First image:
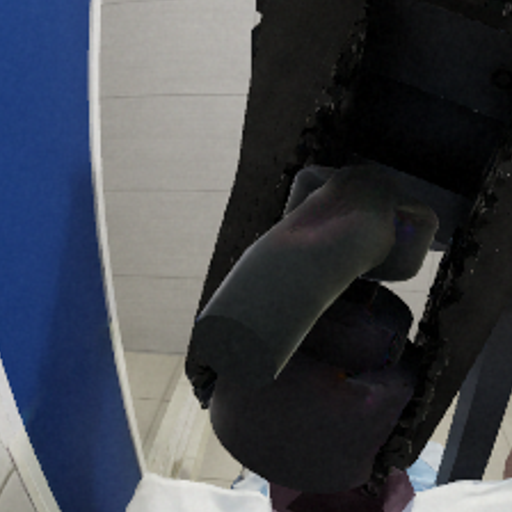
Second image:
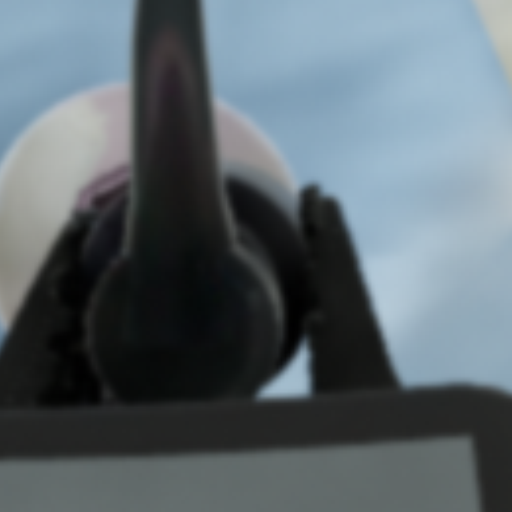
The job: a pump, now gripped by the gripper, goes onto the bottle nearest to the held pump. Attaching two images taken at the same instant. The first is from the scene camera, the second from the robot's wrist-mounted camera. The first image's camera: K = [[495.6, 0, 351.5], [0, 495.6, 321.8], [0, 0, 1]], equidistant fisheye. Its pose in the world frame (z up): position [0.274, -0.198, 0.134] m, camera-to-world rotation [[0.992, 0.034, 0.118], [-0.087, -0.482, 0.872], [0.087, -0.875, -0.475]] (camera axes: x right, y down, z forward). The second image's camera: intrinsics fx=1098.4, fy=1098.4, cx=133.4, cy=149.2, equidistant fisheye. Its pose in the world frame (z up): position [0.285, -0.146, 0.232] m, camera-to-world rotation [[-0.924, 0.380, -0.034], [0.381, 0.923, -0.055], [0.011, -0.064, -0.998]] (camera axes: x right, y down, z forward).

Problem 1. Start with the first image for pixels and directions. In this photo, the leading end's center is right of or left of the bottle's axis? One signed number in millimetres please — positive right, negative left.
-7.3
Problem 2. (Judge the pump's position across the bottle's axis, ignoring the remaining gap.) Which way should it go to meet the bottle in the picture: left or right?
Right
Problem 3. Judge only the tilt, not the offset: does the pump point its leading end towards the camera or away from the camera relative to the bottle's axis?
towards
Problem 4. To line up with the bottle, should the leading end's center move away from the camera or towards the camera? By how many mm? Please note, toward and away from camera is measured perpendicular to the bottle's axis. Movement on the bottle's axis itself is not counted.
5.9 mm towards
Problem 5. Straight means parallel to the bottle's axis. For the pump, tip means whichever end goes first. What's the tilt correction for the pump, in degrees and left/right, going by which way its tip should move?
14° right
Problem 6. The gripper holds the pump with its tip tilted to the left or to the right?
The tip is tilted to the left.
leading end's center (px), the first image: (299, 423)
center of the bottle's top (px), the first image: (340, 480)
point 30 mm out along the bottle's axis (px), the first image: (356, 321)
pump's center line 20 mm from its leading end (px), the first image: (335, 321)
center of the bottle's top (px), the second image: (149, 244)
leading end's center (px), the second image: (213, 270)
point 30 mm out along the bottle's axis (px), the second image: (155, 250)
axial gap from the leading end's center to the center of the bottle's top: 6.7 mm
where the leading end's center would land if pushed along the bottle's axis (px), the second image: (209, 267)
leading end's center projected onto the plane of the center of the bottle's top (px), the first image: (298, 453)
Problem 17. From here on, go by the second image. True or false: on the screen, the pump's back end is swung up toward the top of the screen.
False
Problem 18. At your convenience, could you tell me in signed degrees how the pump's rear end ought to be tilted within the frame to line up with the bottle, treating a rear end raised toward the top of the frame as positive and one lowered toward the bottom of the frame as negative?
+6°
